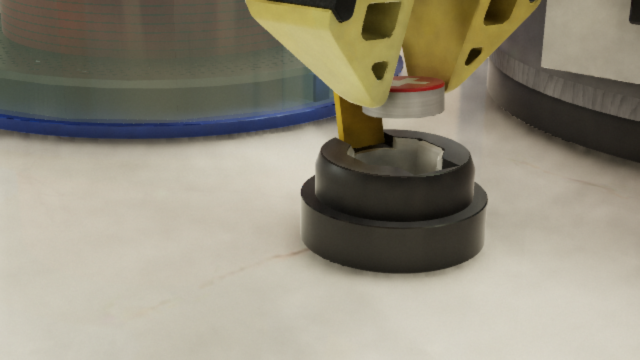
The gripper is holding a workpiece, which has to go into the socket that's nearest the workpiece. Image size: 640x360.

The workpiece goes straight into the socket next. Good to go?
No. Tilt the workpiece's upper end 3 deg right and 5 deg towards the camera, pivoting on its lower end. Shift the workpiece 0.5 mm left. Then slide it straight in.
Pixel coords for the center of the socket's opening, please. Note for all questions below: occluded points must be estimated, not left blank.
(399, 152)
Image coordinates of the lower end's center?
(403, 111)
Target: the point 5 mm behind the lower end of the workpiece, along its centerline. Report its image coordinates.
(403, 93)
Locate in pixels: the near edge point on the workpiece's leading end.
(402, 119)
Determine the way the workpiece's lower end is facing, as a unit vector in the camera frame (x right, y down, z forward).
[0.03, 0.97, 0.25]
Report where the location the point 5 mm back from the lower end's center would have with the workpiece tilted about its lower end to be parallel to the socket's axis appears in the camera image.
(404, 93)
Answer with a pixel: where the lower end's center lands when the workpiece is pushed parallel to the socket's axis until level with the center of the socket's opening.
(401, 153)
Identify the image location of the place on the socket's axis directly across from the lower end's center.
(401, 111)
